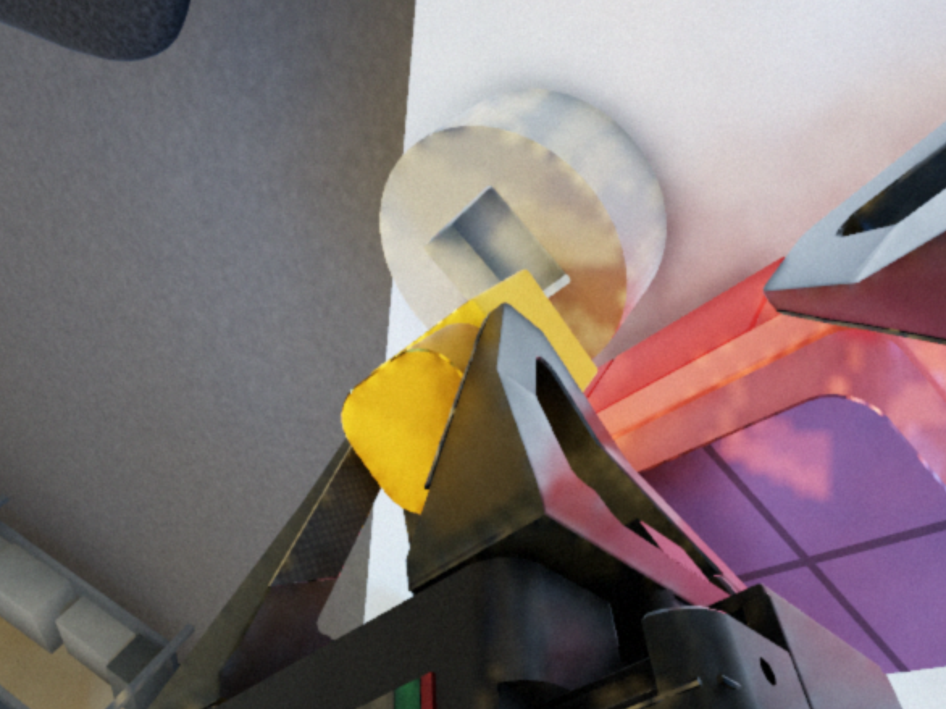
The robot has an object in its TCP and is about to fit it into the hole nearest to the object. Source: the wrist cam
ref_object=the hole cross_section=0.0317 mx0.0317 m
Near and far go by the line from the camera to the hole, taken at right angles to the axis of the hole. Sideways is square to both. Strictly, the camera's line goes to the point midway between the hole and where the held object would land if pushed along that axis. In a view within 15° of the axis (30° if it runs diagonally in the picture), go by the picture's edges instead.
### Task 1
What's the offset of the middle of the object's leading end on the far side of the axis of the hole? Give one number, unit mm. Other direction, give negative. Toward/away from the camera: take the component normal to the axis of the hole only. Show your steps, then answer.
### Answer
Leading end at [514, 352], hole at [493, 263]
Gap along the axis ≈ 17.3 mm
Pushed straight in, it lands at [543, 317]
Its miss has a component of 5.0 px further from the camera
Scale that way ≈ 2.9 px/mm
Offset = 5.0 / 2.9 = 1.7 mm
Final answer: 1.7
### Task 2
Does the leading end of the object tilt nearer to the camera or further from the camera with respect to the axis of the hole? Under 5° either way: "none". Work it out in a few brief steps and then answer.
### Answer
If it were straight, the object would be seen about 44° from end-on
It's seen about 23° from end-on
Its back end leans 44 - 23 = 21° nearer to the camera, so its leading end points further from the camera
Final answer: Further
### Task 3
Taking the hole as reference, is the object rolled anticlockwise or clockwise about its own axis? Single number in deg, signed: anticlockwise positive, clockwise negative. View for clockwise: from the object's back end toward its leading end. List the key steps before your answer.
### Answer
Across its leading end, its midline runs from [478, 301] to [549, 402]
Matched to the hole, that would run from [477, 302] to [551, 401]
So it's rolled about 2° clockwise
Final answer: -2
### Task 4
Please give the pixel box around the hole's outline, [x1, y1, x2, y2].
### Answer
[421, 183, 572, 333]
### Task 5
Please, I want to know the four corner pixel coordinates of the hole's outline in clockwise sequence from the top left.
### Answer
[421, 247], [489, 183], [572, 280], [496, 333]
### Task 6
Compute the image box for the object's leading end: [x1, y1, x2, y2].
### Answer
[434, 266, 600, 431]
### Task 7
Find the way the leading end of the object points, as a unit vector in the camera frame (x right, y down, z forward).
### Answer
[0.35, -0.26, 0.90]
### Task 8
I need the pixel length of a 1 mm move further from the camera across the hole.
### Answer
2.9
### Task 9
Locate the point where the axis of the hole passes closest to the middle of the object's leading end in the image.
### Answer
[460, 294]
